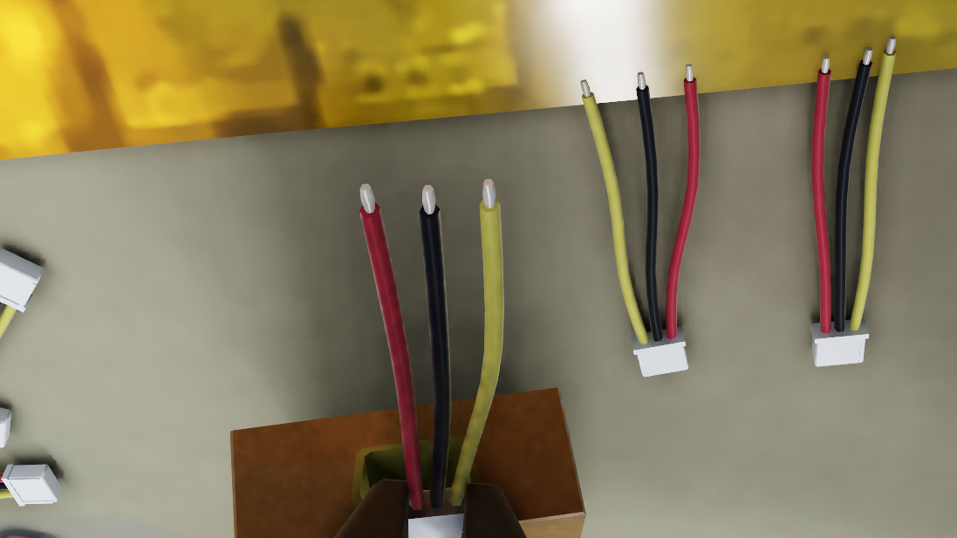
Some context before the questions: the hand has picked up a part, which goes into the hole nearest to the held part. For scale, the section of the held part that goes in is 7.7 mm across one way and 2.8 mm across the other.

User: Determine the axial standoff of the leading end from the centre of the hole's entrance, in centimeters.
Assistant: 0.04 cm
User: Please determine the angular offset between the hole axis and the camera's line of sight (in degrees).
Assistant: 21.6°
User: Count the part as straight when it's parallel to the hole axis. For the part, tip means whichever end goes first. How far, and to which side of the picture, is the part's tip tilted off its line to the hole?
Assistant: 3.6° to the left
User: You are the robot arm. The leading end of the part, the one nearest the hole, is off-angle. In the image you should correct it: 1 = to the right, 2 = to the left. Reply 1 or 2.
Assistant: 1
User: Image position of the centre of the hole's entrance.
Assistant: (414, 475)
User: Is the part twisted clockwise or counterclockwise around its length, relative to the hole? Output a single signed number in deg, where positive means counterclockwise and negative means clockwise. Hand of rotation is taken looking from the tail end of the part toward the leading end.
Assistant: -0.5
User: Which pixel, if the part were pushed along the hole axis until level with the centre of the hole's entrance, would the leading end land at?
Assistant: (433, 531)
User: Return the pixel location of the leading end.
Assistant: (433, 529)
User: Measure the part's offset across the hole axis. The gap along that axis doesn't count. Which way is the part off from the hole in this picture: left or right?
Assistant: right
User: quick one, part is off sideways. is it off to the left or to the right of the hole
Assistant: to the right
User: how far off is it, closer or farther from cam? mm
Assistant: closer, 5.9 mm
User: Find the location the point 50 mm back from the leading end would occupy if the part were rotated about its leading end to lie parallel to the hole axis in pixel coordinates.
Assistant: (418, 261)
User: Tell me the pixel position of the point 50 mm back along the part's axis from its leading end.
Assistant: (463, 215)
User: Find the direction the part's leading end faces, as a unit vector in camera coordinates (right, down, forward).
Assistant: [-0.06, 0.61, 0.79]
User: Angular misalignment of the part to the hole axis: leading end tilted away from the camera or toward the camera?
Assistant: Toward
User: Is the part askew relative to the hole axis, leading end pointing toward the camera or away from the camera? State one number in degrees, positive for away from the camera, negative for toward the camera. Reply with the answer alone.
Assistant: -3.9
